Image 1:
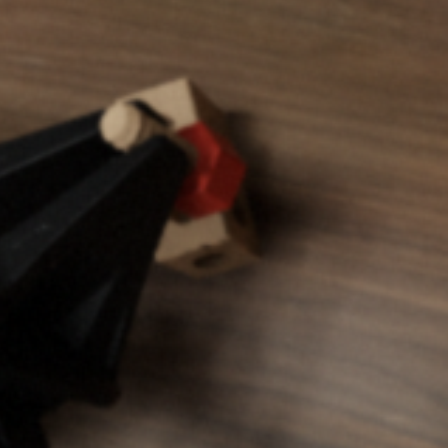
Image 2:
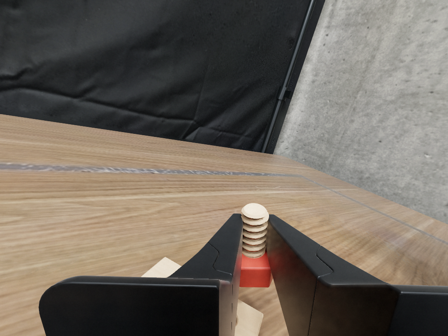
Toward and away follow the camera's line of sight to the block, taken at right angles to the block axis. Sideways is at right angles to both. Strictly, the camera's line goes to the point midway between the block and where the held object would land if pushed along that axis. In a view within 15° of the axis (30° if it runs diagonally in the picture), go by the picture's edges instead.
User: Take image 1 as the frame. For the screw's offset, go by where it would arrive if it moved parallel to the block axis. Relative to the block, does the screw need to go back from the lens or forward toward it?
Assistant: Back from the lens, 25 mm.

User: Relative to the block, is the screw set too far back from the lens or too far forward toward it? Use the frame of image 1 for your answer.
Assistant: Too far forward toward the lens, 25 mm.

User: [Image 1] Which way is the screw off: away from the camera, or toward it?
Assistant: toward

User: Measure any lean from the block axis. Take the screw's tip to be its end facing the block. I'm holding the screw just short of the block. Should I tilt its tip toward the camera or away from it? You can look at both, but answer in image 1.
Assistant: Away from the camera.

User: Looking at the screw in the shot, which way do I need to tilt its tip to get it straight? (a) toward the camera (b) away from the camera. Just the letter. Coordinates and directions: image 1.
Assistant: b
